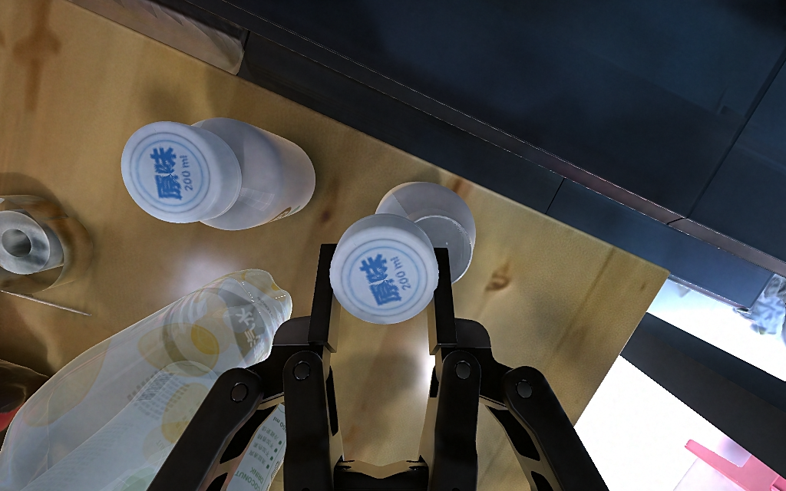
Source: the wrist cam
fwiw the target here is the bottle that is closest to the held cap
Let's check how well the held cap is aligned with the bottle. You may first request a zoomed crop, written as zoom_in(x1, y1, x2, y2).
zoom_in(240, 100, 520, 380)
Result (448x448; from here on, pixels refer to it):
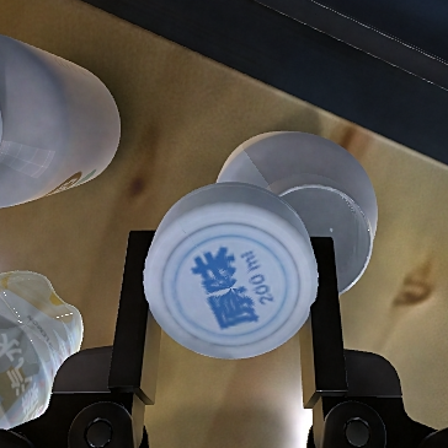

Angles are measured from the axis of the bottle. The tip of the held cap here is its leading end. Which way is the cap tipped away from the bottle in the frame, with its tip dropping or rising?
rising

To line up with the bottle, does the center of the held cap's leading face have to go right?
yes

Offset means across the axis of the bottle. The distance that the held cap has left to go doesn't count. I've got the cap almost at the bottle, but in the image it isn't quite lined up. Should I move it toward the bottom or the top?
top

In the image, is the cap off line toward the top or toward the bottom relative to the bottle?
Toward the bottom

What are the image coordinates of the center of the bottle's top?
[310, 244]

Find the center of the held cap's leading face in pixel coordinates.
[232, 257]

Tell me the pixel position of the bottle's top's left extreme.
[247, 244]

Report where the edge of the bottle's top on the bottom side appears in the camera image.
[308, 304]

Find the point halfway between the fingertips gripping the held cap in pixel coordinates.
[232, 248]

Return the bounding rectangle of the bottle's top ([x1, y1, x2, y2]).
[247, 181, 373, 303]

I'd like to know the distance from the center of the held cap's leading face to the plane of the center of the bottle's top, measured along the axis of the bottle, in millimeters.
6.0 mm

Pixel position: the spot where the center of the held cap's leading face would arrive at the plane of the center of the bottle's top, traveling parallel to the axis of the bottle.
[232, 251]

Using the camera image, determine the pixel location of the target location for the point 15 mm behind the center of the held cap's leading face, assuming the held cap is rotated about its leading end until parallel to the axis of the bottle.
[231, 274]
